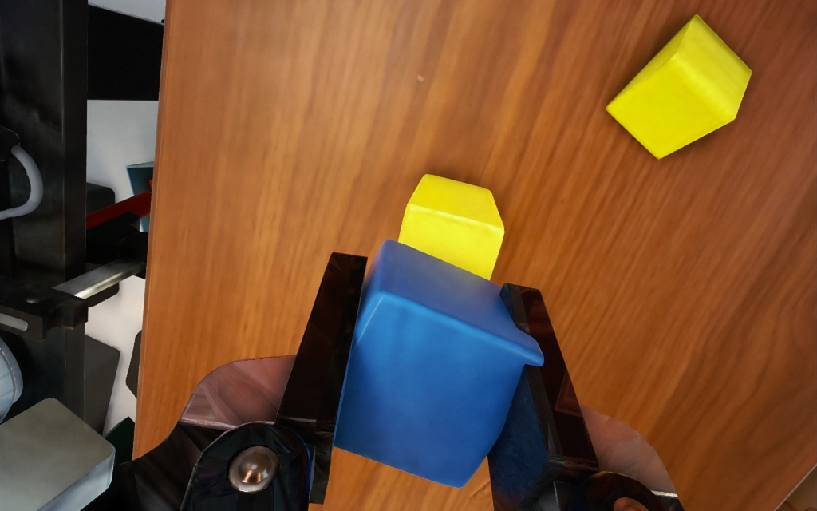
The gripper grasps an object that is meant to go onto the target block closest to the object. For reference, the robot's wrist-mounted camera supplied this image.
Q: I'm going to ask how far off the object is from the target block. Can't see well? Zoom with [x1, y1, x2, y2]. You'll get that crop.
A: [270, 141, 640, 511]
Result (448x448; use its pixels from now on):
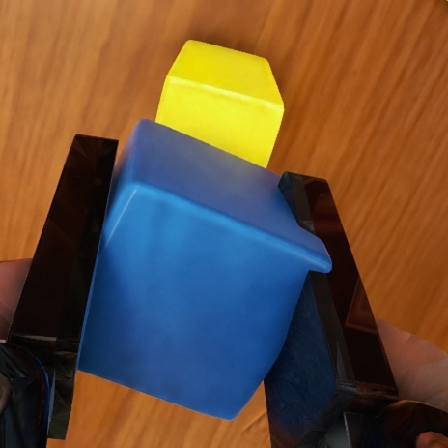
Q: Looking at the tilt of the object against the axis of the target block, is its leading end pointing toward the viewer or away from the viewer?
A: away
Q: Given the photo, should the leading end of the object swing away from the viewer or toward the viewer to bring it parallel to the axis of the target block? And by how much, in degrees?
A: 2.5° toward
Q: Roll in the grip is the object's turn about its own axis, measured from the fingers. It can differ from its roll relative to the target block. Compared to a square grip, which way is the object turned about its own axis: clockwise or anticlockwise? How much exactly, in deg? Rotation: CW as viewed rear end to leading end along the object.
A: 13.1° clockwise
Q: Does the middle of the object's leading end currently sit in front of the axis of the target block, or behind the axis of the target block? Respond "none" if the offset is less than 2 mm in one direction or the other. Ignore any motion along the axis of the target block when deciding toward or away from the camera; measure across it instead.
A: behind
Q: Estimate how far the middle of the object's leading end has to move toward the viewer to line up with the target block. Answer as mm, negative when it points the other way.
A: 4
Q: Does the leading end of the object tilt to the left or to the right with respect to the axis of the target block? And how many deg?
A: 7.2° left
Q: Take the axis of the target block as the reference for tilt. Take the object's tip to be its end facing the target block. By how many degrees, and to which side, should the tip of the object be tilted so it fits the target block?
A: 7.2° to the right
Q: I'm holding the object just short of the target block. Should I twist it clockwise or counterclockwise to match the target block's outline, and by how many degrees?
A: Counterclockwise, 11.8 degrees.
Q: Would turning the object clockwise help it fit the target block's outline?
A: No.
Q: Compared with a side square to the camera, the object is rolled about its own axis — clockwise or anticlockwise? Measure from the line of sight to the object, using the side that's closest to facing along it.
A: clockwise
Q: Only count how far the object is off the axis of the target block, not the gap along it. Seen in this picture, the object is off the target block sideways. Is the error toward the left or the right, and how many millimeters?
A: Toward the left, 4 mm
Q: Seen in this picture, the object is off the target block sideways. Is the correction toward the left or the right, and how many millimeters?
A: Toward the right, 4 mm
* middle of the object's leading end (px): [178, 211]
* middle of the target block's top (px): [210, 147]
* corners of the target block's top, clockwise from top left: [165, 74], [288, 106], [252, 215], [139, 185]
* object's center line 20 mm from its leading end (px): [182, 270]
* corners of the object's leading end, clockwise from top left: [139, 110], [285, 175], [213, 300], [77, 246]
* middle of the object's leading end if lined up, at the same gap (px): [204, 198]
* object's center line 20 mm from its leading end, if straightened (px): [165, 272]
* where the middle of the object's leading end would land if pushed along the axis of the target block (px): [190, 158]
